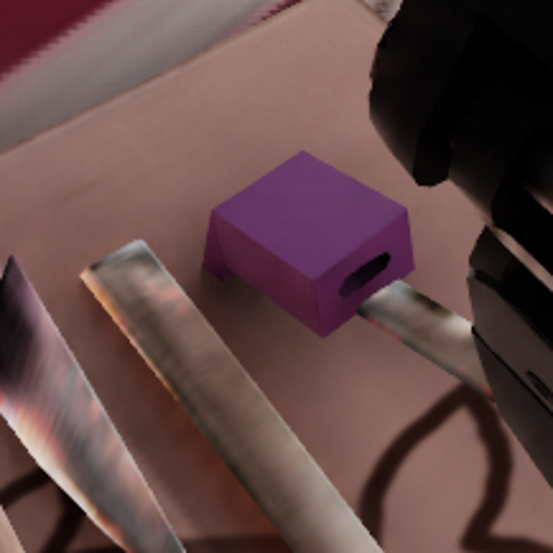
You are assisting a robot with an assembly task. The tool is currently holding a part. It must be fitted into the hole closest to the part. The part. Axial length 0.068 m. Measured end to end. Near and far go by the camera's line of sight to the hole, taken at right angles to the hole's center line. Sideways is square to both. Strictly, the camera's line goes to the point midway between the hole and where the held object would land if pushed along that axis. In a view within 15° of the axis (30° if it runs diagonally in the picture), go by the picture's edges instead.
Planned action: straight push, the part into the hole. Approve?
No. Move the part 1.5 mm toward the top of the picture and 2.2 mm toward the viewer. Then slide it straight in.
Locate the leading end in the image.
[377, 296]
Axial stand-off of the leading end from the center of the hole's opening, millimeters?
2.4 mm
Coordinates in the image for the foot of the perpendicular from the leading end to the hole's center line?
[376, 281]
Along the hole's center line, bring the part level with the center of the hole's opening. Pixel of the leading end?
[366, 288]
